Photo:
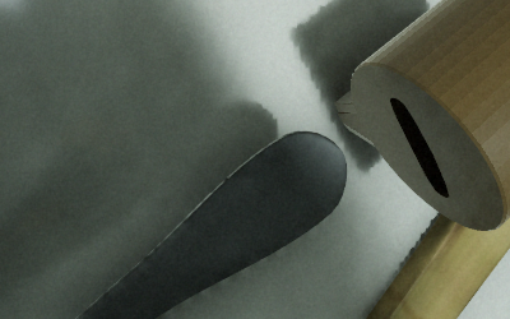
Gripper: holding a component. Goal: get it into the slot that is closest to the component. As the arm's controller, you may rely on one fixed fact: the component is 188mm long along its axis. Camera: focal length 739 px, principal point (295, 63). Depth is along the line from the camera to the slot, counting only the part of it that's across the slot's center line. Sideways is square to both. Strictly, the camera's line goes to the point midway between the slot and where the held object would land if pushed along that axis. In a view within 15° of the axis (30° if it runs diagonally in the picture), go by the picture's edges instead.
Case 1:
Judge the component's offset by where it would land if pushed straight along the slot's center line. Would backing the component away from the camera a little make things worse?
Yes

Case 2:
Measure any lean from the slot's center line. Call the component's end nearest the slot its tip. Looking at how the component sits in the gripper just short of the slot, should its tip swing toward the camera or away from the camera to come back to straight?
Its tip should swing 6° away from the camera.

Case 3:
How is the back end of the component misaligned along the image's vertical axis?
Tilted up

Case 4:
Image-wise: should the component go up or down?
Down

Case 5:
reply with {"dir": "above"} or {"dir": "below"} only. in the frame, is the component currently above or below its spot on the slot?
{"dir": "above"}
